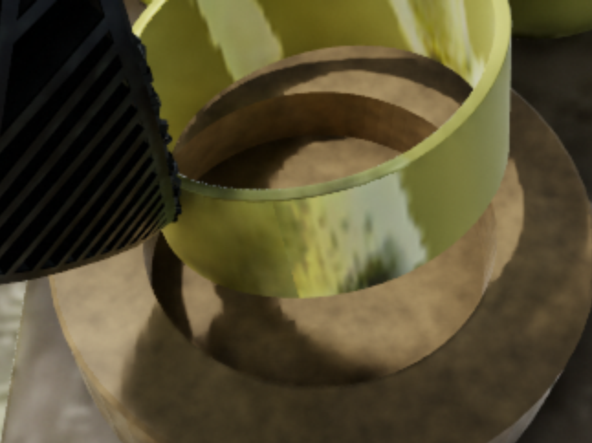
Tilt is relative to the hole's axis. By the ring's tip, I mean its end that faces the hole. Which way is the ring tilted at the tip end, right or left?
Right
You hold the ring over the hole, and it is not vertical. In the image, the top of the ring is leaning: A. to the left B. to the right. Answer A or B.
A
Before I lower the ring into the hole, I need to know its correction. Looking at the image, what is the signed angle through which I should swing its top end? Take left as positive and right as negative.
-11°
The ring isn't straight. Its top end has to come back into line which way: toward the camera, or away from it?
toward
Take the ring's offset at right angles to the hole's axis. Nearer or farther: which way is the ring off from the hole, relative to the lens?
Farther
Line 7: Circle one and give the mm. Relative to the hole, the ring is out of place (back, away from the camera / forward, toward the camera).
Back, away from the camera, 7 mm
